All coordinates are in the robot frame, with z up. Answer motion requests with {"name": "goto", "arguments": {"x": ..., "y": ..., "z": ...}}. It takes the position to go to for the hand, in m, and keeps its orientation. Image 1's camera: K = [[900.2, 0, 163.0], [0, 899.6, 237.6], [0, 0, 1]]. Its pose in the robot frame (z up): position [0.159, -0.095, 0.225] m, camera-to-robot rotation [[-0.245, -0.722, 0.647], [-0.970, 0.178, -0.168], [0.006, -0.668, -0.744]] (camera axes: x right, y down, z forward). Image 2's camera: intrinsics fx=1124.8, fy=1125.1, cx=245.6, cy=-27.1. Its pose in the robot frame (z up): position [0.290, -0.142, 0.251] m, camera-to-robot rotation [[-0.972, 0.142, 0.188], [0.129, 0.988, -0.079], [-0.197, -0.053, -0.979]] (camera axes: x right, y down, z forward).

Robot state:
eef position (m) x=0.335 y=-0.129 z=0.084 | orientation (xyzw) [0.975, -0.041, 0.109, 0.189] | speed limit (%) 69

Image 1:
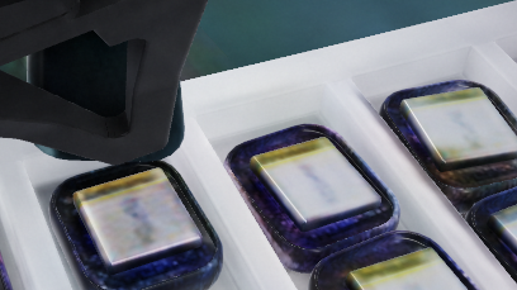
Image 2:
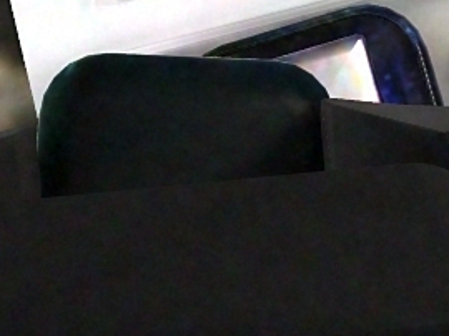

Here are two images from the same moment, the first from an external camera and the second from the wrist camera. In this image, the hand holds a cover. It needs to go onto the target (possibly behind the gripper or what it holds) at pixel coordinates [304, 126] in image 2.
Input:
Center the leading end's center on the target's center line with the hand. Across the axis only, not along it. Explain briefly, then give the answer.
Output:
Now at x=0.335 y=-0.129 z=0.084
Move by x=-0.015 y=-0.004 z=0.000
x: 0.335 - 0.015 = 0.320
y: -0.129 - 0.004 = -0.133
z: 0.084 + 0.000 = 0.084
So: {"name": "goto", "arguments": {"x": 0.320, "y": -0.133, "z": 0.084}}
